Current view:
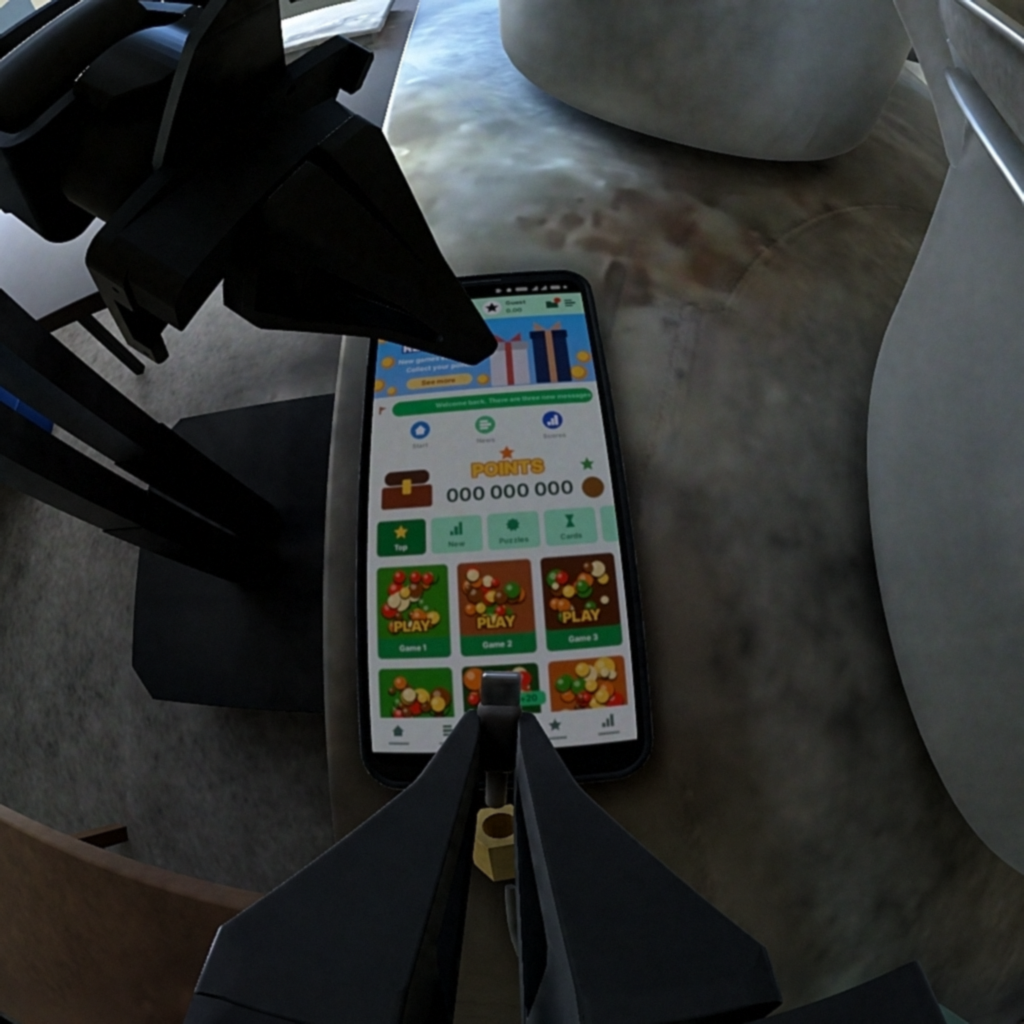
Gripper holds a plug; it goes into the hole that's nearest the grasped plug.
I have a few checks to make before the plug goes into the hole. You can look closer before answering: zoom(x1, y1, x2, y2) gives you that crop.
zoom(360, 690, 540, 870)
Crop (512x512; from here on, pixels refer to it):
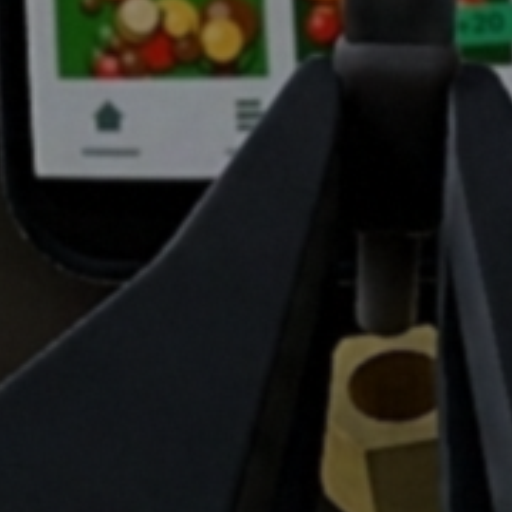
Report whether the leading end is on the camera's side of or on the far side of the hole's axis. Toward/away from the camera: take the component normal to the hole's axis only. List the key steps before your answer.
Leading end at [386, 317], hole at [398, 385]
Gap along the axis ≈ 5.8 mm
Pushed straight in, it lands at [392, 361]
Its miss has a component of 23.9 px away from the camera
Scale that way ≈ 8.4 px/mm
Offset = 23.9 / 8.4 = 2.8 mm
=> Far side
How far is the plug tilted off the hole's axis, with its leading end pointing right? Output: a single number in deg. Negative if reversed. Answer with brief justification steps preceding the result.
Leading end at [386, 317]
30 mm back along its center line: [399, 32]
If it were straight, that would be at [347, 32]
The difference has a component of 51.0 px right
At about 13.99 px/mm, that's 51.0 / 13.99 = 3.6 mm
Its tail end leans asin(3.6 / 30) = 7° that way, so its leading end points left
=> -7
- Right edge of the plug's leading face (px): [415, 316]
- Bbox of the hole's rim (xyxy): [346, 349, 449, 422]
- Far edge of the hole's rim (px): [393, 349]
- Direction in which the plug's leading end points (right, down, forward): [-0.05, 0.97, 0.24]
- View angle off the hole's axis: 41°
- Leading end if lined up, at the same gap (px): [391, 341]
